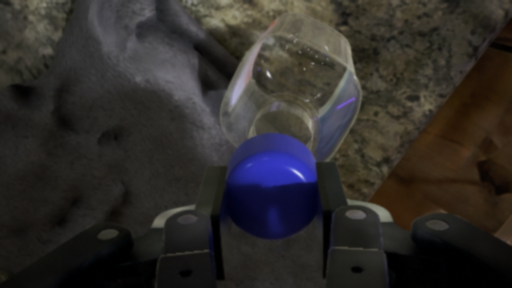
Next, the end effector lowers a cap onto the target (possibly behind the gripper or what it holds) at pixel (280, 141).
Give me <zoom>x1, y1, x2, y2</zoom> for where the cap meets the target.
<zoom>190, 90, 370, 270</zoom>
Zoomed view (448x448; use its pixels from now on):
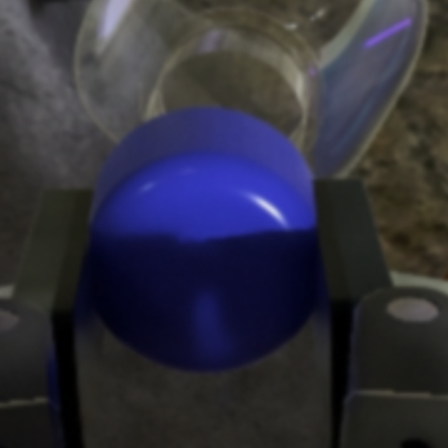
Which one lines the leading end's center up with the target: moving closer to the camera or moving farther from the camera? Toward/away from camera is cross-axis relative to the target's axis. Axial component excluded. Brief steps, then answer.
Leading end at (205, 213), target at (224, 127)
Gap along the axis ≈ 30.4 mm
Pushed straight on, it lands at (223, 137)
Its miss has a component of 10.0 px farther from the camera
Scale that way ≈ 5.87 px/mm
Offset = 10.0 / 5.87 = 1.7 mm
So: Closer
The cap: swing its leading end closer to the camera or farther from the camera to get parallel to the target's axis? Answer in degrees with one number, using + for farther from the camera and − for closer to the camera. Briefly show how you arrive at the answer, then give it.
Leading end at (205, 213)
20 mm back along its center line: (203, 278)
If it were straight, that would be at (189, 278)
The difference has a component of 2.6 px closer to the camera
At about 7.29 px/mm, that's 2.6 / 7.29 = 0.4 mm
Its tail end leans asin(0.4 / 20) = 1° that way, so its leading end points farther from the camera
So: -1
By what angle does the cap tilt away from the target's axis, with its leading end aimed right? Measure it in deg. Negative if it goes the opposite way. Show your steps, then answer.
Leading end at (205, 213)
20 mm back along its center line: (203, 278)
If it were straight, that would be at (189, 278)
The difference has a component of 12.9 px right
At about 8.15 px/mm, that's 12.9 / 8.15 = 1.6 mm
Its tail end leans asin(1.6 / 20) = 5° that way, so its leading end points left
So: -5
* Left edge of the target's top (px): (146, 108)
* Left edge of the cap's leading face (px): (93, 190)
